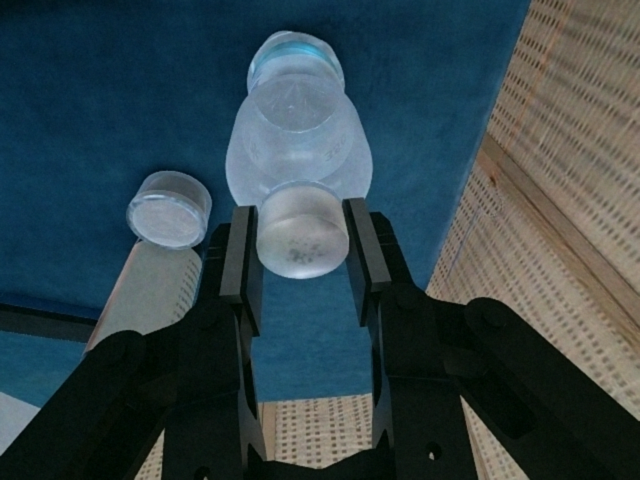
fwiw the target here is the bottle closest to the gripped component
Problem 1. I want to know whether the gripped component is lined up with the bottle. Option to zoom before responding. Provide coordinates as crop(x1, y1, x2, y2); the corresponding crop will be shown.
crop(180, 130, 370, 320)
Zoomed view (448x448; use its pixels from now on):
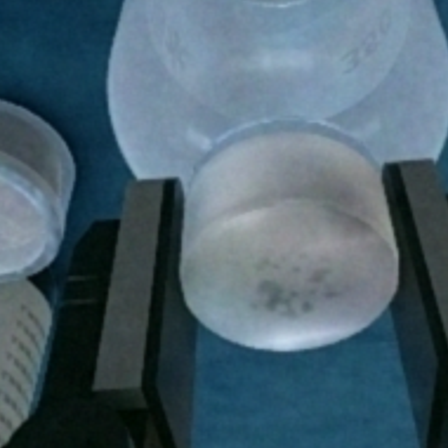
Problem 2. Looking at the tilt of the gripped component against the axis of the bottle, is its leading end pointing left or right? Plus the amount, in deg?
Left, 1°
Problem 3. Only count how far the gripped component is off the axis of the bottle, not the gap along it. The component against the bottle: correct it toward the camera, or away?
away
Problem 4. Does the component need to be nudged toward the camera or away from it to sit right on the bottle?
Away from it
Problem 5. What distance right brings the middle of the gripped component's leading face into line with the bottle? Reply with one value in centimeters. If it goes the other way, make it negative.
0.0
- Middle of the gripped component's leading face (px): [286, 212]
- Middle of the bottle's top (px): [288, 202]
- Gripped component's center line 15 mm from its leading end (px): [291, 287]
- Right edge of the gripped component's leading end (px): [386, 207]
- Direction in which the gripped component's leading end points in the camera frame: [-0.09, -0.72, 0.69]
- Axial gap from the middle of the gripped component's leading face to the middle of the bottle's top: 0.5 cm
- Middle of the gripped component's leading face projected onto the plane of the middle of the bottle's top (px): [285, 192]
